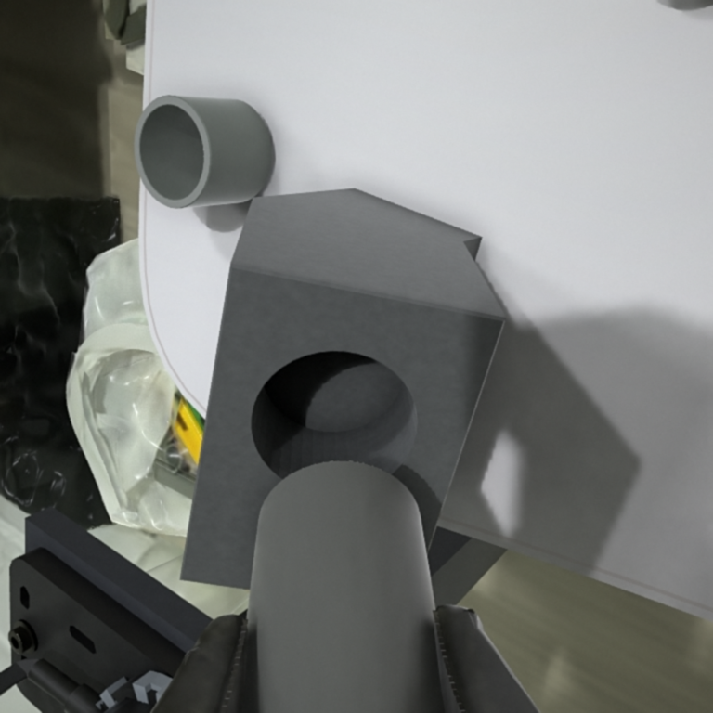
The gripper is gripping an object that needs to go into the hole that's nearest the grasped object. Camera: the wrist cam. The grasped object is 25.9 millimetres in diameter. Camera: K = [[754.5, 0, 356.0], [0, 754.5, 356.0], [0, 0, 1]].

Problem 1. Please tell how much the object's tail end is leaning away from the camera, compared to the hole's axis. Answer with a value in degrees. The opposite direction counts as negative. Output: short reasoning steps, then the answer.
If it were straight, the object would be seen about 38° from end-on
It's seen about 41° from end-on
Its tail end leans 41 - 38 = 3° away from the camera, so its leading end points toward the camera
Answer: 3
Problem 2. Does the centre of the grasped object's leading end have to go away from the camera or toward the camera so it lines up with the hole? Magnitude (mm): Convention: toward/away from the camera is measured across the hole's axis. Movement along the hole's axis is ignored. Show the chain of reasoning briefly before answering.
Leading end at x=339, y=525, hole at x=334, y=426
Gap along the axis ≈ 11.0 mm
Pushed straight in, it lands at x=338, y=485
Its miss has a component of 59.0 px away from the camera
Scale that way ≈ 4.96 px/mm
Offset = 59.0 / 4.96 = 11.9 mm
Answer: 11.9 mm toward
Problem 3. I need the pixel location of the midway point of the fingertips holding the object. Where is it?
x=341, y=646
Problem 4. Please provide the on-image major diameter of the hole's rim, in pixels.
166
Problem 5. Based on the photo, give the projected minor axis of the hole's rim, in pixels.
142
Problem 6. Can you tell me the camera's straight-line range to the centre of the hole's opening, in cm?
12.7 cm
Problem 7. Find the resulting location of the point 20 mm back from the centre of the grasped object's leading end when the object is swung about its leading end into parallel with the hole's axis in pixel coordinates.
x=342, y=617
